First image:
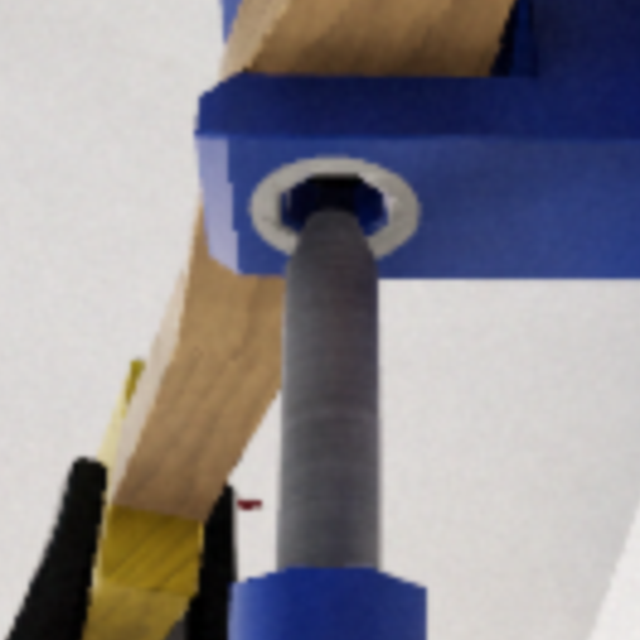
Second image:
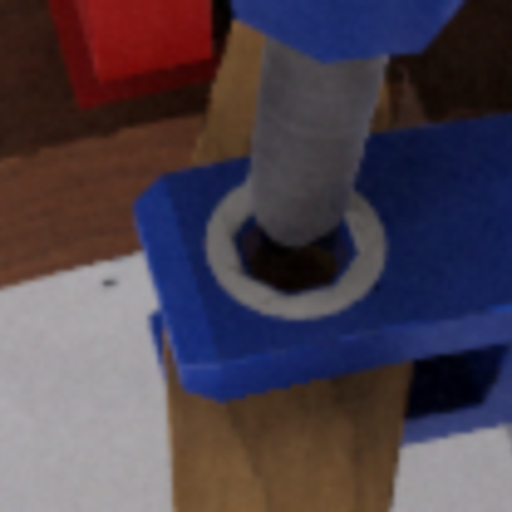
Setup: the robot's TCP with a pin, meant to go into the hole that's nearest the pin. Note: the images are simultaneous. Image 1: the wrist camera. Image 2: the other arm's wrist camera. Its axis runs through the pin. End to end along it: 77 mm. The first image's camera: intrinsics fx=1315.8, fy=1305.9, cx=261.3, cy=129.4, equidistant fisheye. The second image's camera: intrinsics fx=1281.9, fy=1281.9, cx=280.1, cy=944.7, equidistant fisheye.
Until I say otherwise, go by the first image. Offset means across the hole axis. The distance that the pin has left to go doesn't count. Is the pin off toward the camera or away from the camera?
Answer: toward the camera
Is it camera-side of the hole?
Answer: Yes.
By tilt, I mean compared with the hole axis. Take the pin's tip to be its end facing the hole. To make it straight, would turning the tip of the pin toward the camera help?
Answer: No
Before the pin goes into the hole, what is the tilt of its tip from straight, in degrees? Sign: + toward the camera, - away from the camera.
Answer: +4°
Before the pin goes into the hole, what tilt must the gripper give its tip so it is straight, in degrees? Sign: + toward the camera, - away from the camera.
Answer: -4°
